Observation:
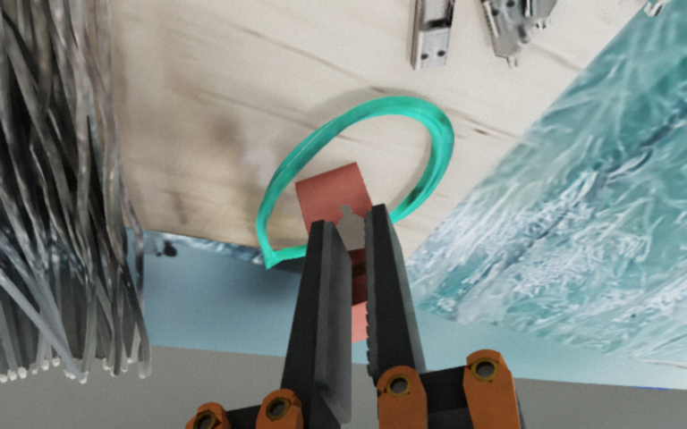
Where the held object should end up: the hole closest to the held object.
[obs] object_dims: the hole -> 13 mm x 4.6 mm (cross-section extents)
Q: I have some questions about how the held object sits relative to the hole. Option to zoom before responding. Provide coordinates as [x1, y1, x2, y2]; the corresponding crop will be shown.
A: [290, 190, 430, 330]
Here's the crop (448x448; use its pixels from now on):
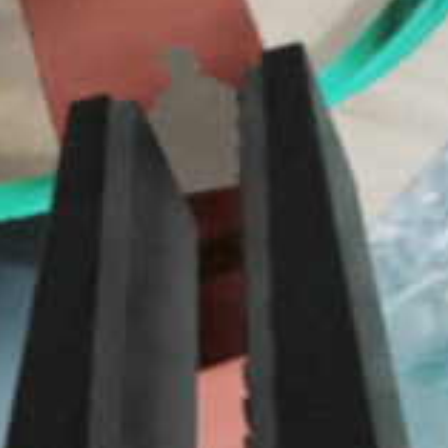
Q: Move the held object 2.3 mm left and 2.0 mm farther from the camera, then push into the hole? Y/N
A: No. Swing the held object's tail end 2° right and 18° closer to the camera, pivoting on its leading end. Roll it 17° counterclockwise, as seen from its tail end. Then make that move, and guide it straight in.
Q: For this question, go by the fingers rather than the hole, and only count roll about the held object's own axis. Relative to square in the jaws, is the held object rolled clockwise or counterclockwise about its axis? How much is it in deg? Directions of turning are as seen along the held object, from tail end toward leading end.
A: Clockwise, 6°
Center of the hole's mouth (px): (227, 251)
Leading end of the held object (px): (229, 196)
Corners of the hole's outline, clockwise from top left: (168, 253), (275, 217), (287, 249), (178, 287)
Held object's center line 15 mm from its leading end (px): (184, 88)
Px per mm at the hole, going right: 8.8
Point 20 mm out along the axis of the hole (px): (191, 154)
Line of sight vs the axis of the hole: 33°
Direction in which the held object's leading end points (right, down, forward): [0.33, 0.77, 0.55]
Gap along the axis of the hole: 13.2 mm
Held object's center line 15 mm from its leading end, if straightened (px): (201, 116)
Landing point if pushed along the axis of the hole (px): (251, 259)
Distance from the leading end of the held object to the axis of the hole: 3.0 mm
